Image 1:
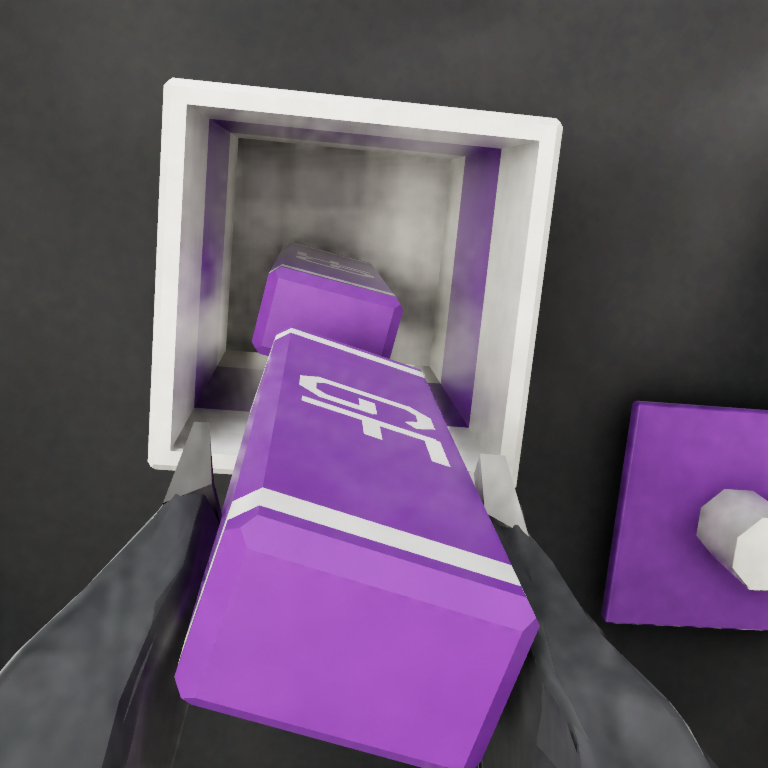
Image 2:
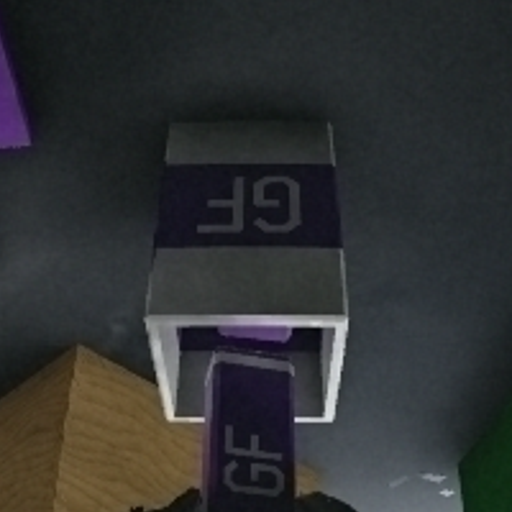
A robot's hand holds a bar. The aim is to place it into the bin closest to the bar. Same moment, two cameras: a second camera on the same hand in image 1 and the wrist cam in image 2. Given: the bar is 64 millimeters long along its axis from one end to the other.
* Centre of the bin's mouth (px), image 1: (351, 299)
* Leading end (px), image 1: (339, 392)
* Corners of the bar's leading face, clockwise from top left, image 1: (280, 319), (430, 370), (395, 462), (248, 414)
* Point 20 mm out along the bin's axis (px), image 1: (358, 321)
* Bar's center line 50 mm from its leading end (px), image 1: (351, 562)
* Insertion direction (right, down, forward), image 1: [-0.07, -0.21, 0.97]
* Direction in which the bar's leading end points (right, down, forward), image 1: [-0.07, -0.24, 0.97]
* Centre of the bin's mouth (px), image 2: (247, 375)
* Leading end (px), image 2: (249, 362)
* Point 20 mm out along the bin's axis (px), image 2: (246, 440)
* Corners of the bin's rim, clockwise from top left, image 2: (156, 326), (336, 326), (324, 418), (174, 417)
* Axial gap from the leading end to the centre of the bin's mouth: 3.7 mm
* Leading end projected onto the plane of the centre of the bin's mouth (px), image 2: (249, 350)
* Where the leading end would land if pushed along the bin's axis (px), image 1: (338, 386)

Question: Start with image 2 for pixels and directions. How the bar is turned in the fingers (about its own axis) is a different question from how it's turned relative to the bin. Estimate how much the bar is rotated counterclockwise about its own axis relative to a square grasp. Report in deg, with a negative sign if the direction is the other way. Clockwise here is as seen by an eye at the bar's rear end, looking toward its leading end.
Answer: -14

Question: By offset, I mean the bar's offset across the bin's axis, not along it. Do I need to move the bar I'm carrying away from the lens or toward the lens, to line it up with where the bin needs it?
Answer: I need to move it away from the lens.

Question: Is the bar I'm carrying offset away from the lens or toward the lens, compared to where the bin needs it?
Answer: It's offset toward the lens.

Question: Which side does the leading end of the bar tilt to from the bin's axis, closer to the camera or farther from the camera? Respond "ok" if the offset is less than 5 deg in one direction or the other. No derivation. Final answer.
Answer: ok

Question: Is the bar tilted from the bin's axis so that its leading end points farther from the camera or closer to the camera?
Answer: Farther

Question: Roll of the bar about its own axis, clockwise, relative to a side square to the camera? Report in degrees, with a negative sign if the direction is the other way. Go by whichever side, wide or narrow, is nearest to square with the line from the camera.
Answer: 13

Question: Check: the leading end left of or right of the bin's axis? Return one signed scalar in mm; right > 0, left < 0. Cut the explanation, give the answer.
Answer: 0.3

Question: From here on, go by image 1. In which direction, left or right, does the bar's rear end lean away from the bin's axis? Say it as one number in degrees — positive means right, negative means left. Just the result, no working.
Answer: 0

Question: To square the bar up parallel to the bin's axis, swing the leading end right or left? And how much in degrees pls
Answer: 0 deg
